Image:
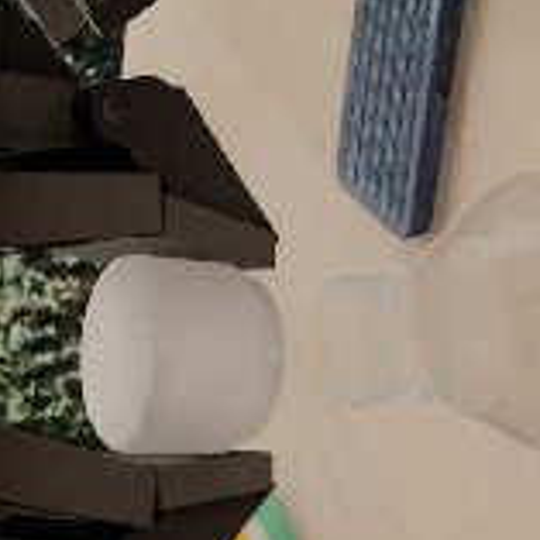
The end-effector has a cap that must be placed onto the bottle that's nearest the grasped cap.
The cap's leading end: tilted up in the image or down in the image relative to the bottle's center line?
Down

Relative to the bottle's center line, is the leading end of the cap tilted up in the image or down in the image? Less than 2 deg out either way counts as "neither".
Down

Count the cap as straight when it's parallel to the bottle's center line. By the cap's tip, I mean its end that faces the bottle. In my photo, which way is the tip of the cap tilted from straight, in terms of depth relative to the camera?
Away from the camera

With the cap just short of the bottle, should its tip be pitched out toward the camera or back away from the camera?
Out toward the camera

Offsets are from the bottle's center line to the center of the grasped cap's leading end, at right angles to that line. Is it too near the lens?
Yes

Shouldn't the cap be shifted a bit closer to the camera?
No
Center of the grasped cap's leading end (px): (240, 359)
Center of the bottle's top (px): (346, 342)
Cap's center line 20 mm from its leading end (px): (138, 353)
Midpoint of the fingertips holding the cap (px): (206, 360)
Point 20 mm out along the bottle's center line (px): (249, 356)
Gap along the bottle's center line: 2.45 cm
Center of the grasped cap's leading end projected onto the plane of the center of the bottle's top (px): (364, 340)
